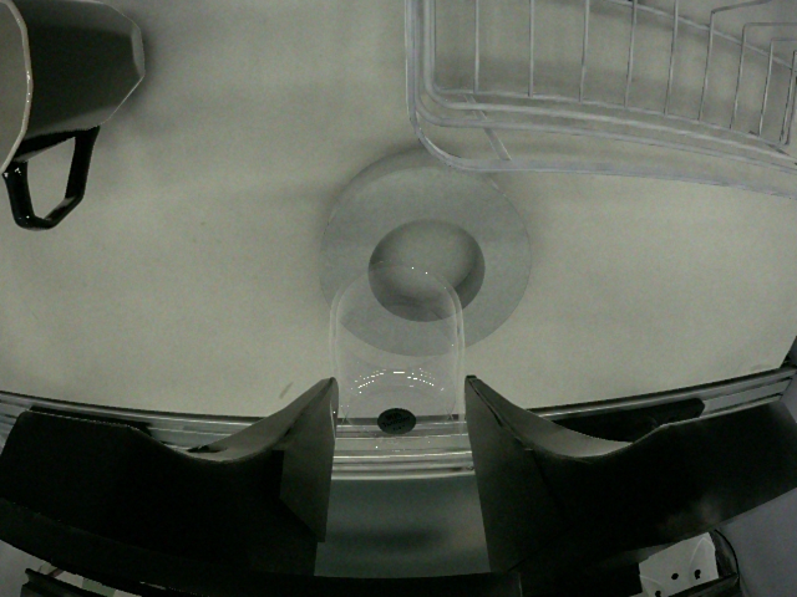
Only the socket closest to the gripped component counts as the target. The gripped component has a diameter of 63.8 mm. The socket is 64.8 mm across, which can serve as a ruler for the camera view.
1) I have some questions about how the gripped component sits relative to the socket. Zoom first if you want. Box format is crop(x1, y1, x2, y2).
crop(220, 170, 620, 570)
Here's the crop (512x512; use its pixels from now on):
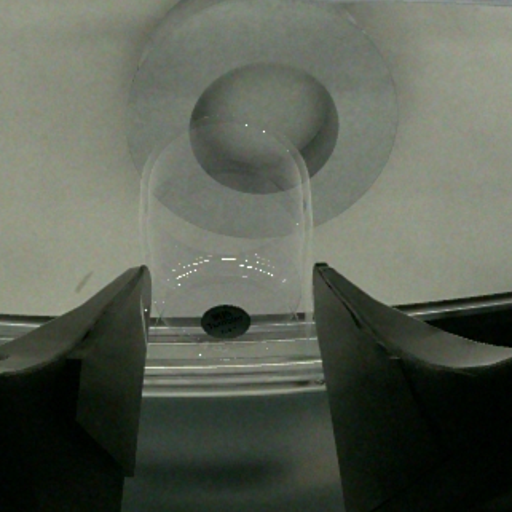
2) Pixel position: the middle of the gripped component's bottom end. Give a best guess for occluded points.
(225,193)
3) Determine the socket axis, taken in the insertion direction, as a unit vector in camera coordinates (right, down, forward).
[-0.03, -0.54, 0.84]
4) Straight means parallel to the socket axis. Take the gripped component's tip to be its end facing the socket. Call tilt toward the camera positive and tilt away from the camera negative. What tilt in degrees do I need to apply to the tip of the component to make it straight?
+4°
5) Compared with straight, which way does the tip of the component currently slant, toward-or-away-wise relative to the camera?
Away from the camera
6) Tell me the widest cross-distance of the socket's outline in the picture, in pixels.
150 px
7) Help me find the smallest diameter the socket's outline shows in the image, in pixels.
131 px
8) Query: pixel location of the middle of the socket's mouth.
(264,132)
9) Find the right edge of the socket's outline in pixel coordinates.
(339,125)
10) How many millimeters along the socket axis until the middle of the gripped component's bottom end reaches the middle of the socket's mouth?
36 mm
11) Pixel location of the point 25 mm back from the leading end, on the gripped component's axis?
(225,232)
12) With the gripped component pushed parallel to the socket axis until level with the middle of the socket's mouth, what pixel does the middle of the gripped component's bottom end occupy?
(223,145)
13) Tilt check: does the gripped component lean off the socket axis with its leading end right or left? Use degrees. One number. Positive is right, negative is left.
0
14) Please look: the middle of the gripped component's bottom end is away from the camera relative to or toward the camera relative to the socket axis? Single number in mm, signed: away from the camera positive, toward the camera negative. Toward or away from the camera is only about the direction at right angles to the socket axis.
4
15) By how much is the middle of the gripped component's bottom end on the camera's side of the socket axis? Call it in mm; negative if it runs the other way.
-4
